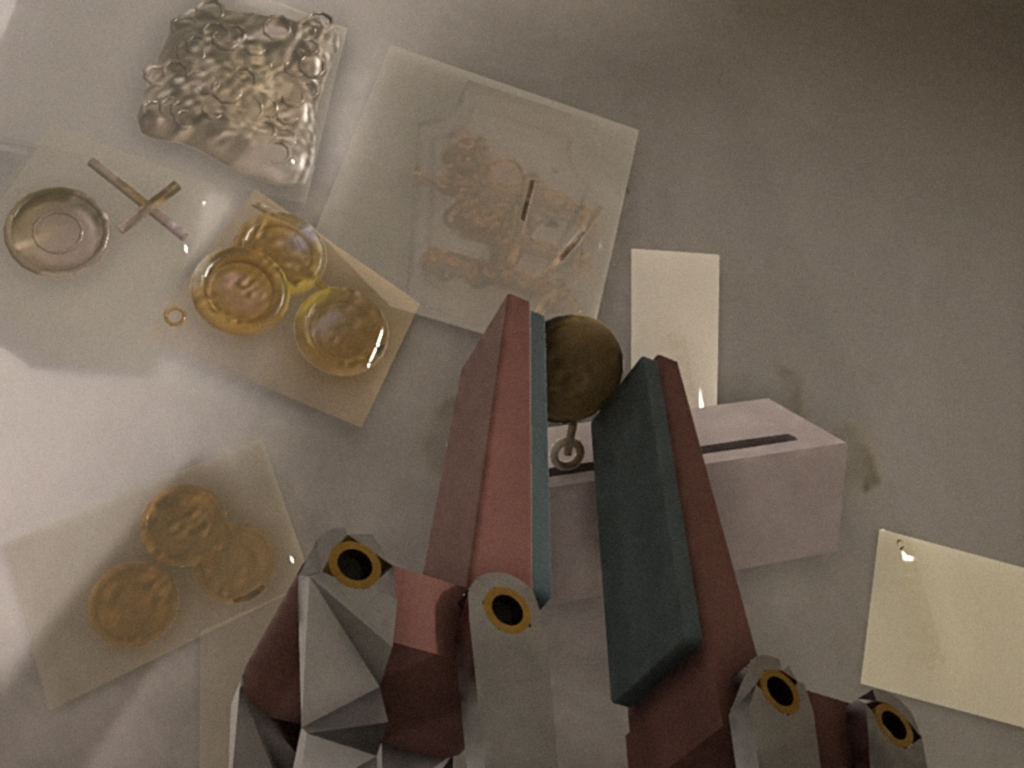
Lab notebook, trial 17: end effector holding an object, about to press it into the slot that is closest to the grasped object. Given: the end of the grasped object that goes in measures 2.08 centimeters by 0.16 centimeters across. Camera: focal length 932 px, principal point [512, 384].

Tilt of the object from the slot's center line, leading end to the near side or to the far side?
Far side
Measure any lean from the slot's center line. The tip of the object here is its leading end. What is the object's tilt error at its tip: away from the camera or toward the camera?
The tip is off by 5° away from the camera.
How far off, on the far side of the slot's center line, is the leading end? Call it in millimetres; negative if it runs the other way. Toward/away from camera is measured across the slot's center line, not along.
0
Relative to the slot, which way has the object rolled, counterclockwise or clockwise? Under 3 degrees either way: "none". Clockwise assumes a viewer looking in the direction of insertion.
Clockwise
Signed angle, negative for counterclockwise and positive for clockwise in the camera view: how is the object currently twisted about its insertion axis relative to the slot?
9°
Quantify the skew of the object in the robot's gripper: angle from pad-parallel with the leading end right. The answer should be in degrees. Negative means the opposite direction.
26
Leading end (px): [566, 469]
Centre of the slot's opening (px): [570, 469]
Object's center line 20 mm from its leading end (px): [568, 374]
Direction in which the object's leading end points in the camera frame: [0.01, 0.92, 0.40]
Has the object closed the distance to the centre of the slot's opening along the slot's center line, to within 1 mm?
Yes
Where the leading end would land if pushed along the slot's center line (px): [566, 470]
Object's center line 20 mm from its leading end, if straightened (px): [566, 370]
